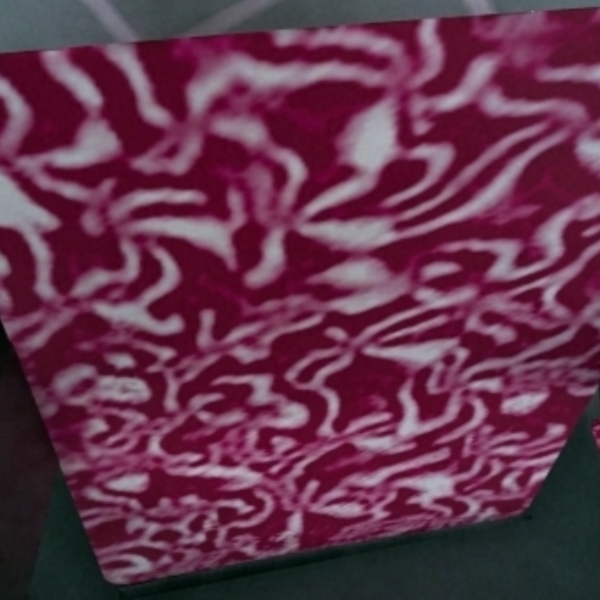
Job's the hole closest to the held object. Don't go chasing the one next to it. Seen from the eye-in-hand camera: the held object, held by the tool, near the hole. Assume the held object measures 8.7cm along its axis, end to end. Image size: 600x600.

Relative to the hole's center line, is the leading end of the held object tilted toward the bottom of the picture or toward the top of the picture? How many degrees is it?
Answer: down, 9°

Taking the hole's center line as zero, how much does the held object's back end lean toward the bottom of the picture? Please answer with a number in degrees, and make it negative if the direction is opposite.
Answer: -9

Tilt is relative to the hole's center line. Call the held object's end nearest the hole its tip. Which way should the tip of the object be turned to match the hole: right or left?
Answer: Right

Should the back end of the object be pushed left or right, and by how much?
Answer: Left, 5°
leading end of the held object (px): (321,549)
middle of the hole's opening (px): (325,553)
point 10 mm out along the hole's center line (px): (322,537)

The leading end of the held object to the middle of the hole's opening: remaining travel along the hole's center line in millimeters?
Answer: Hard to tell when looking along the axis: probably 0 to 6 mm. A side view would help.
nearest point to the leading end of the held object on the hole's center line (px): (324,548)
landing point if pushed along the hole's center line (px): (322,554)
